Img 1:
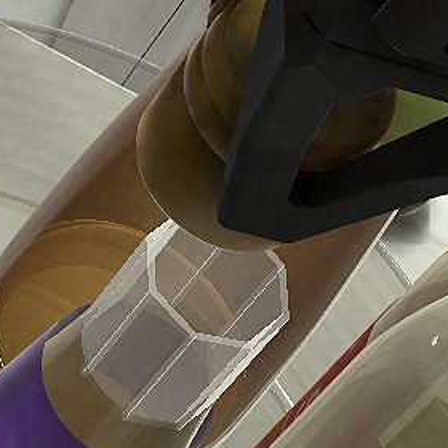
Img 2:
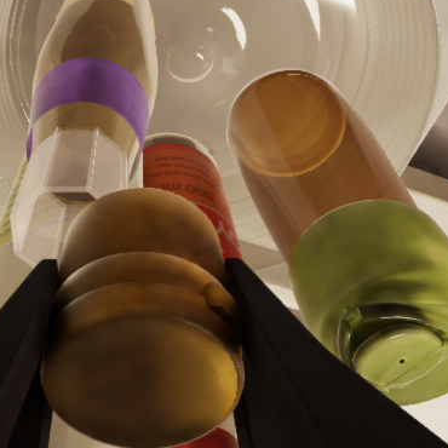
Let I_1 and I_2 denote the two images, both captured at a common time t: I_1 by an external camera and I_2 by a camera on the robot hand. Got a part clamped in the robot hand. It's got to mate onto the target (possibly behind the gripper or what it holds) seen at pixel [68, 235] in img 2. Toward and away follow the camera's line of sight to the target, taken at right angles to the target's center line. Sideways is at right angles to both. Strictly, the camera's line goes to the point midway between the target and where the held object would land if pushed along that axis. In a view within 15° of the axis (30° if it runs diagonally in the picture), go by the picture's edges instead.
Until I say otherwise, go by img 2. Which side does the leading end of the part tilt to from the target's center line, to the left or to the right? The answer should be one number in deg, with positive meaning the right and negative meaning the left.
+0.6
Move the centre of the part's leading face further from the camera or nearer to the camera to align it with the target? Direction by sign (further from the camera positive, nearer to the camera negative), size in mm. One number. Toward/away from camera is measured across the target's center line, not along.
+3.4
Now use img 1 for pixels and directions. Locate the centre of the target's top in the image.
(218, 277)
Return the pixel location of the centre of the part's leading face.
(223, 169)
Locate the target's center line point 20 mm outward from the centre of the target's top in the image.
(268, 218)
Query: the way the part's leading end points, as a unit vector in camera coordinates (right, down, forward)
[-0.41, 0.46, 0.79]
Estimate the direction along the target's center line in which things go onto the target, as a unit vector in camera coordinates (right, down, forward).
[-0.41, 0.47, 0.78]
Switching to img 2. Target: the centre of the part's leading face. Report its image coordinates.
(141, 251)
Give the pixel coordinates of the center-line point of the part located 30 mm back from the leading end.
(141, 370)
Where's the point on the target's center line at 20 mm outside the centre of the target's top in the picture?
(57, 298)
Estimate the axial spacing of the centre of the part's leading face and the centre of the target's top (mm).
7.9 mm
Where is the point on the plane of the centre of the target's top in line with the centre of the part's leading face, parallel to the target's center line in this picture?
(141, 229)
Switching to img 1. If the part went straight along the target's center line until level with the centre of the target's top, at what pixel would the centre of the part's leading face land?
(204, 193)
